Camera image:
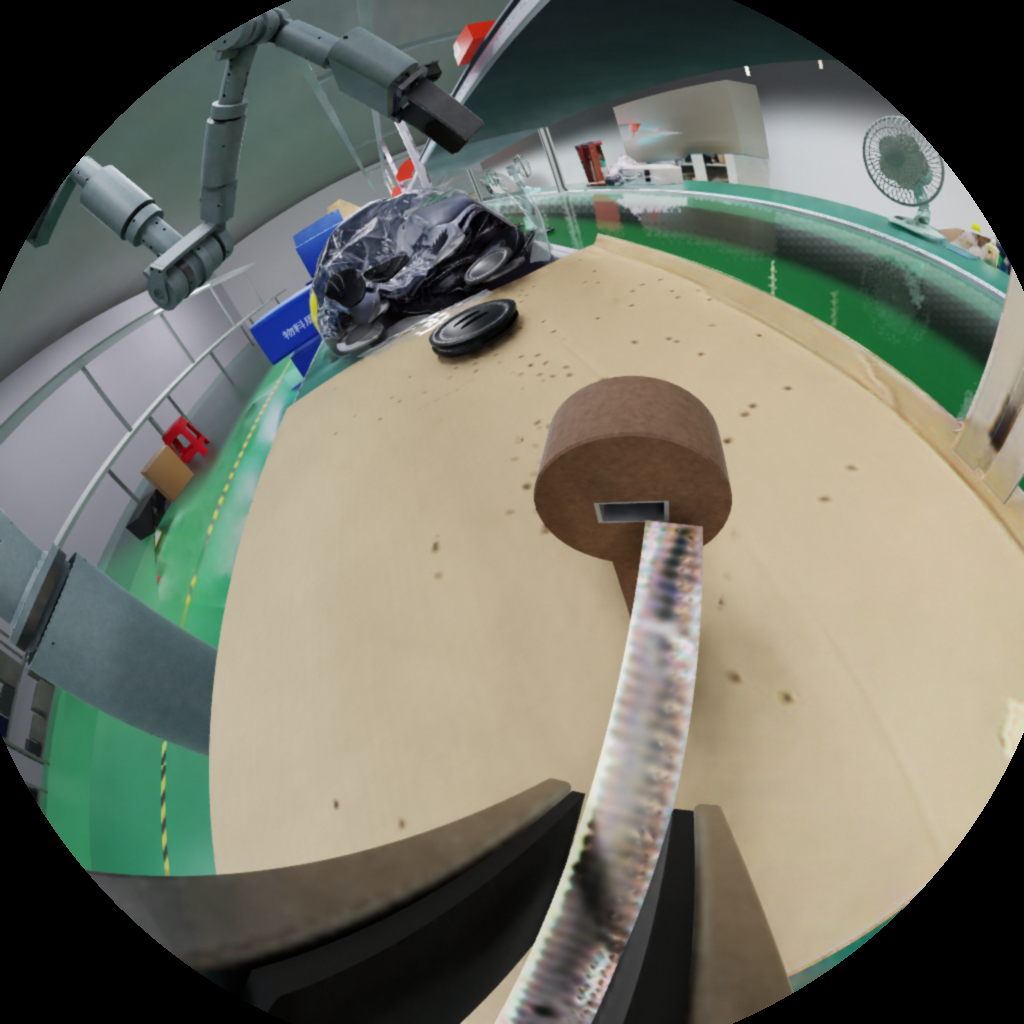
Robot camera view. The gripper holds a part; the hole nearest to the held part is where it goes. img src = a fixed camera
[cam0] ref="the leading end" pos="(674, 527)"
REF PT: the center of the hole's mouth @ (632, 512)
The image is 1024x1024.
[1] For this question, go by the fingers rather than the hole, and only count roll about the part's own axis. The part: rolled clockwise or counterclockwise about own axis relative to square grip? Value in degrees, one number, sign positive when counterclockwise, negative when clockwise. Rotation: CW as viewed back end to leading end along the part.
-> 1
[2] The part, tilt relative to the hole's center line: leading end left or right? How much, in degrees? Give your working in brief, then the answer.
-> Leading end at (674, 527)
50 mm back along its center line: (633, 785)
If it were straight, that would be at (657, 787)
The difference has a component of 25.0 px left
At about 6.34 px/mm, that's 25.0 / 6.34 = 3.9 mm
Its back end leans asin(3.9 / 50) = 4° that way, so its leading end points right
Answer: right, 4 deg
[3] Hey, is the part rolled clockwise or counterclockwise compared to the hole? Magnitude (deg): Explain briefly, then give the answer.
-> Across its leading end, its midline runs from (646, 526) to (702, 527)
Matched to the hole, that would run from (646, 526) to (702, 528)
So it's rolled about 2° counterclockwise
Answer: counterclockwise, 2 deg
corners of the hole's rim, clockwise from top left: (598, 504), (664, 502), (664, 520), (602, 521)
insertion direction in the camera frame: [0.22, -0.78, 0.58]
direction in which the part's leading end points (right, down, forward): [0.30, -0.77, 0.56]
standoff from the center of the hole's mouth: 2.5 mm
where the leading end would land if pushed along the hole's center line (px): (674, 517)
